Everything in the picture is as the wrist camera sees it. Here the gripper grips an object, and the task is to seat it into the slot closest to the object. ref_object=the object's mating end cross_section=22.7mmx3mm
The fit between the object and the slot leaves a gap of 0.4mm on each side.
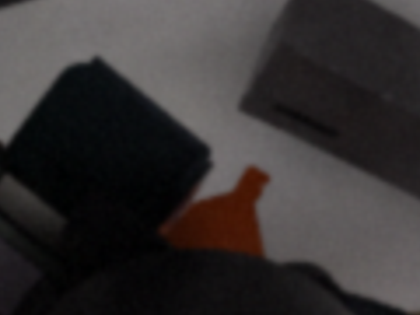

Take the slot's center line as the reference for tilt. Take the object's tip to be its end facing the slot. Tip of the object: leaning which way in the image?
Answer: Right
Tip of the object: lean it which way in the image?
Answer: Left
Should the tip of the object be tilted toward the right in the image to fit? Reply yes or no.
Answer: no
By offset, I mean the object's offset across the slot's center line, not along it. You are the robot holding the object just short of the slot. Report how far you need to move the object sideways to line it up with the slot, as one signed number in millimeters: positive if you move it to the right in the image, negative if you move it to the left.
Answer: +9 mm
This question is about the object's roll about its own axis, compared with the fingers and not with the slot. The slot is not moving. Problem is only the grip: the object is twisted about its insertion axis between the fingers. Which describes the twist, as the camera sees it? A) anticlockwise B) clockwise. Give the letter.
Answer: A
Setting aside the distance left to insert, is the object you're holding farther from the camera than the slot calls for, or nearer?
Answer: Farther
